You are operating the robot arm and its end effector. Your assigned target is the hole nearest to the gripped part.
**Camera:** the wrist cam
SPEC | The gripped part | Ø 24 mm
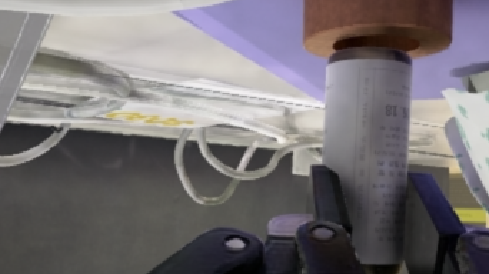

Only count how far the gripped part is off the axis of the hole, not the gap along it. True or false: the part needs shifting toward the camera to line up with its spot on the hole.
False
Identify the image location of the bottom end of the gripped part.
x=369, y=55
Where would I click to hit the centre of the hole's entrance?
x=375, y=46
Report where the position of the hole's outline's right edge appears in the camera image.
x=420, y=45
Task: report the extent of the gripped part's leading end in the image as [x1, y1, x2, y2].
[328, 44, 412, 64]
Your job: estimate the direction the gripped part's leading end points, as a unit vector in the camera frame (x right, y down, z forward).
[0.05, -1.00, 0.01]
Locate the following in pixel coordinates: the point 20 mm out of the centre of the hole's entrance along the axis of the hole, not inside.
x=374, y=114
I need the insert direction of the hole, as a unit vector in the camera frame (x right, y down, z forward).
[0.02, -1.00, 0.01]
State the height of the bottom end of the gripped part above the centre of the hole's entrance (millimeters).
4
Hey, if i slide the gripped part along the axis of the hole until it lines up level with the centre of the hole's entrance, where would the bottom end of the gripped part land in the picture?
x=370, y=40
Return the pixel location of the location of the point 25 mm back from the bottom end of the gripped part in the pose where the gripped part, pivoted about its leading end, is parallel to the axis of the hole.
x=368, y=143
